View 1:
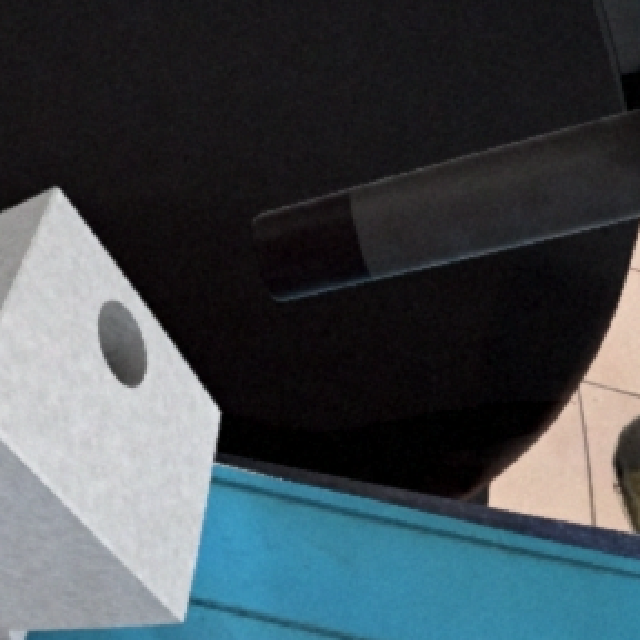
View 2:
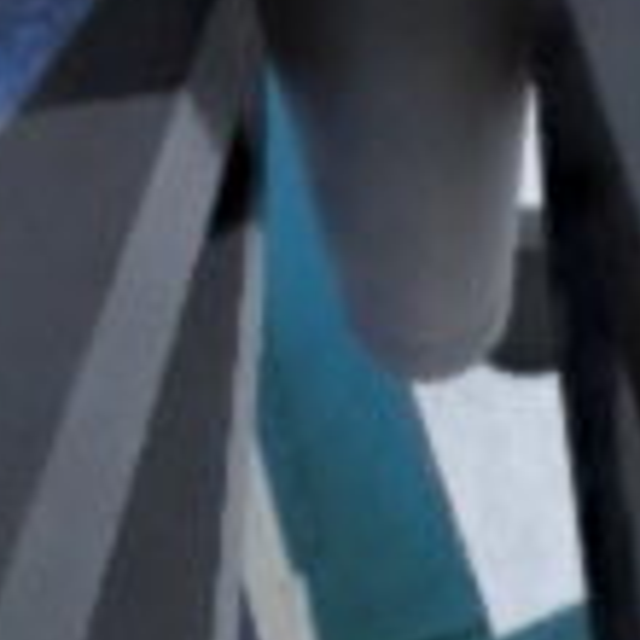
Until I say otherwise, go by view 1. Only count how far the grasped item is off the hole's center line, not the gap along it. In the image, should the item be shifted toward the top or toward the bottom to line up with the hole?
Toward the bottom
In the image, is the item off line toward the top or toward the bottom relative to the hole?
Toward the top
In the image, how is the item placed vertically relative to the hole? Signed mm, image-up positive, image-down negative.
+6.8 mm
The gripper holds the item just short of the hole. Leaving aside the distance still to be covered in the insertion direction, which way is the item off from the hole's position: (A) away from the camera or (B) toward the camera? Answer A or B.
A
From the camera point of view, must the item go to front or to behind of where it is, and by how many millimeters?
To front, 9.1 mm
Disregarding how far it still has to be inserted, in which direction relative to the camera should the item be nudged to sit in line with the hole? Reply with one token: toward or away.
toward
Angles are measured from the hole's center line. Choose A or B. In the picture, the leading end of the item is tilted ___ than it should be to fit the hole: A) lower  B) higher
B
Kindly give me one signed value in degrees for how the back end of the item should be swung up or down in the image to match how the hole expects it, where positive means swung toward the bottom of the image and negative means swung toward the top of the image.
-4°
